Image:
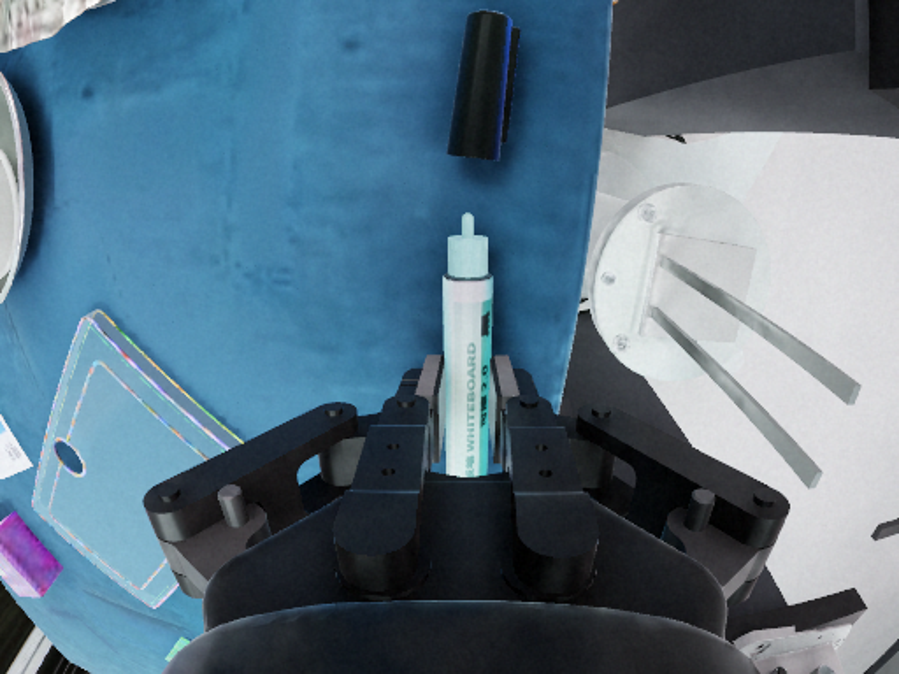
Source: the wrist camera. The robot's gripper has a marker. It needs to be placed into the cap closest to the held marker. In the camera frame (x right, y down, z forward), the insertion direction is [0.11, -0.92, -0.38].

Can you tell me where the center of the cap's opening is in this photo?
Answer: x=472, y=157
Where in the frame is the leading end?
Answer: x=467, y=212
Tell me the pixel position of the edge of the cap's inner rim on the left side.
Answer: x=449, y=155
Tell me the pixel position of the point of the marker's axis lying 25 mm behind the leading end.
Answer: x=467, y=290
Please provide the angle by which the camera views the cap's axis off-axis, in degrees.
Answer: 90
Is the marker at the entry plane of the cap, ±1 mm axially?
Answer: No
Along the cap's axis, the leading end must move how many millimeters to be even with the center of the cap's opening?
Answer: 17 mm
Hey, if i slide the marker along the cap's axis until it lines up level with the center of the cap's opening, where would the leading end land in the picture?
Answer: x=474, y=158
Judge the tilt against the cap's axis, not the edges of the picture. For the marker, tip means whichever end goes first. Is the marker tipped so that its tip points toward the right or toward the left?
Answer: Its tip points toward the left.
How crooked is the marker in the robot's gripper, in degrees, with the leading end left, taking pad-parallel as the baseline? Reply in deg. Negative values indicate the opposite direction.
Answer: 0
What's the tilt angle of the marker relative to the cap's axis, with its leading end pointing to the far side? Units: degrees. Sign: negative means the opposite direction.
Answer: 1
